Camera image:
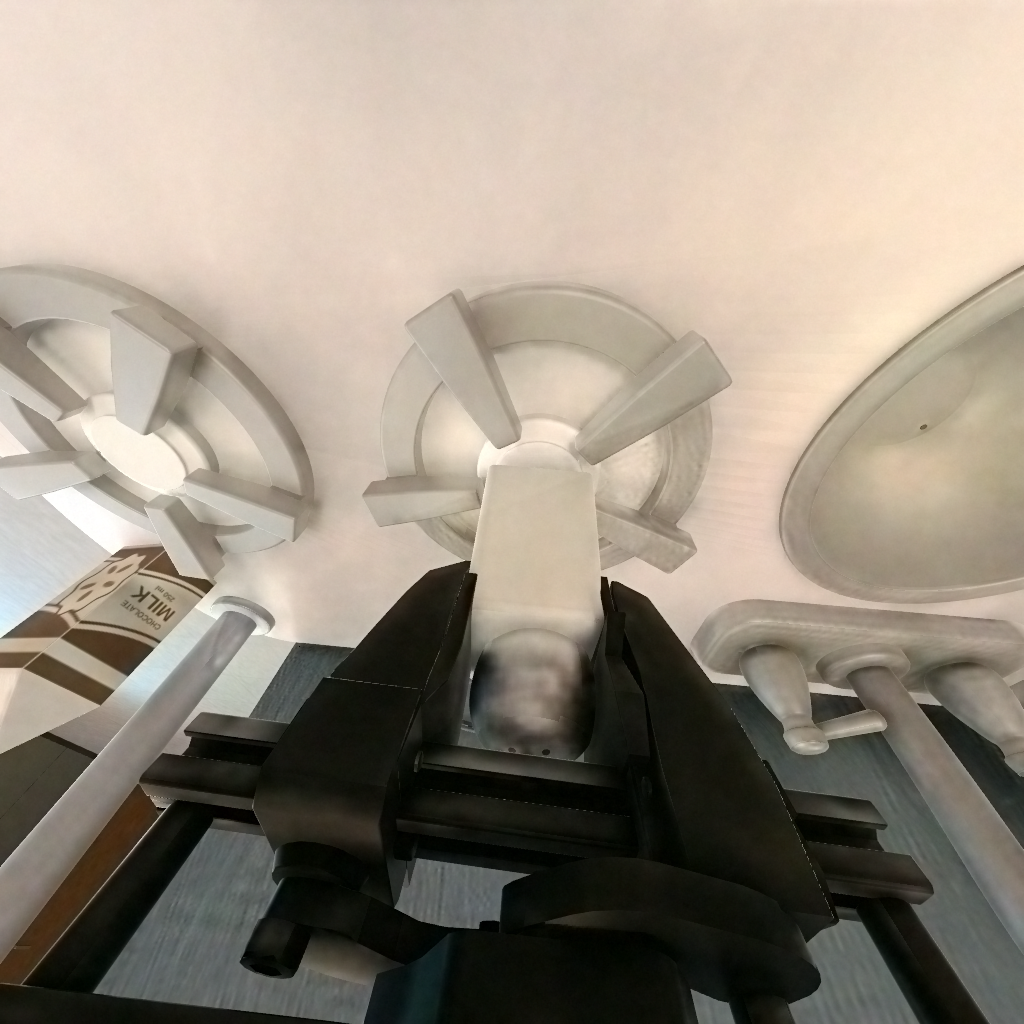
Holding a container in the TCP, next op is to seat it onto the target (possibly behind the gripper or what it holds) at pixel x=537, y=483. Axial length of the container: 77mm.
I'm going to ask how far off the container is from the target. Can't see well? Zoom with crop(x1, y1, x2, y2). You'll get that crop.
crop(270, 330, 830, 890)
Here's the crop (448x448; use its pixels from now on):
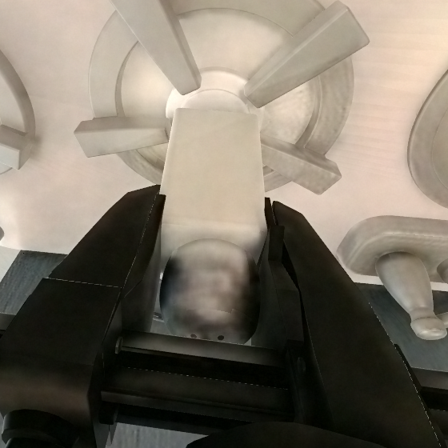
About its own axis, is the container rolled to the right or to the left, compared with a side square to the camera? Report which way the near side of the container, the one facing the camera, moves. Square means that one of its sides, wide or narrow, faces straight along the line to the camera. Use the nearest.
right
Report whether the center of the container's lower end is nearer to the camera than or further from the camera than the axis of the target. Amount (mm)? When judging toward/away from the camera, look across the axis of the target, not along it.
0.6 mm nearer
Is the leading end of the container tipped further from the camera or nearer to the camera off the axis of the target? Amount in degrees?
4° further
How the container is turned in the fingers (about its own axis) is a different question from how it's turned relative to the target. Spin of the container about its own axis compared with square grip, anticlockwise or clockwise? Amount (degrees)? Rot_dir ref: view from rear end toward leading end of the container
1° anticlockwise
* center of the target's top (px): (214, 122)
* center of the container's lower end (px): (212, 144)
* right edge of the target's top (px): (251, 124)
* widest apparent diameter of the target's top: 72 px
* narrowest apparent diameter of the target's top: 60 px
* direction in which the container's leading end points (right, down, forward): [0.09, -0.58, 0.81]
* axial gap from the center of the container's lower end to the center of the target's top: 18.2 mm
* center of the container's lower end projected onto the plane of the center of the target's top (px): (214, 121)
